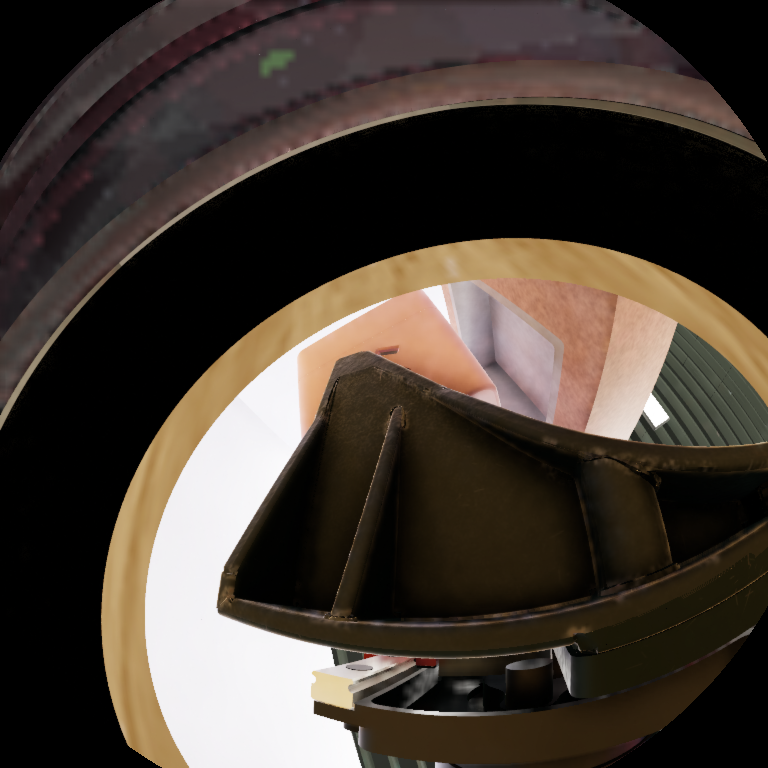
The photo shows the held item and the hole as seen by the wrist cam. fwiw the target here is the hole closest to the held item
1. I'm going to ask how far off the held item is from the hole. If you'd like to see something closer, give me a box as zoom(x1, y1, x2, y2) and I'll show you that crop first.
zoom(340, 230, 660, 550)
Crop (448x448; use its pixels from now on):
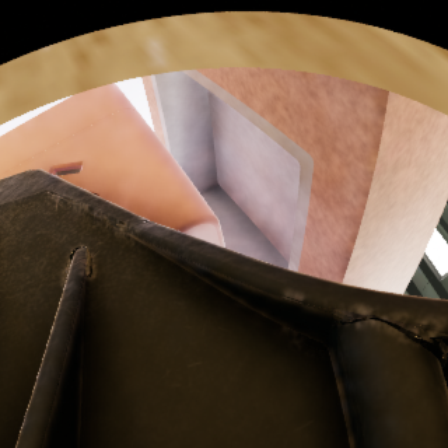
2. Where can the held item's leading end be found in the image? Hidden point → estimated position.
(183, 205)
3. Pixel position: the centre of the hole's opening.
(219, 189)
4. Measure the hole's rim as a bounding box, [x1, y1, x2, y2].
[148, 48, 300, 330]
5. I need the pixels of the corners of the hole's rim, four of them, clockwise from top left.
(148, 48), (300, 163), (276, 330), (180, 202)
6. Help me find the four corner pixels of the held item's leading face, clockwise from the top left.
(113, 77), (219, 214), (243, 330), (166, 200)
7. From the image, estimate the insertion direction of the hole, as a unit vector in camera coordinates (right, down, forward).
[0.91, -0.42, 0.00]
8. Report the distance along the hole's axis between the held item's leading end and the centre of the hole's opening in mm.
11.3 mm
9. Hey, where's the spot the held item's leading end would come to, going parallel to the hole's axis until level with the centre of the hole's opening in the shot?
(218, 188)
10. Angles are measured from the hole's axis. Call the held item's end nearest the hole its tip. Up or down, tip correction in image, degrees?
Down 2°
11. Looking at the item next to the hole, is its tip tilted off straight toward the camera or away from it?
Its tip is tilted off toward the camera.
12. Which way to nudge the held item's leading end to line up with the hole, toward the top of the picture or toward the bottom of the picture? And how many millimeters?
Down, 0.6 mm
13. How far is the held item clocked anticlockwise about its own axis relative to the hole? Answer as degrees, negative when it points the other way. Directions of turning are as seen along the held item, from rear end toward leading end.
-2
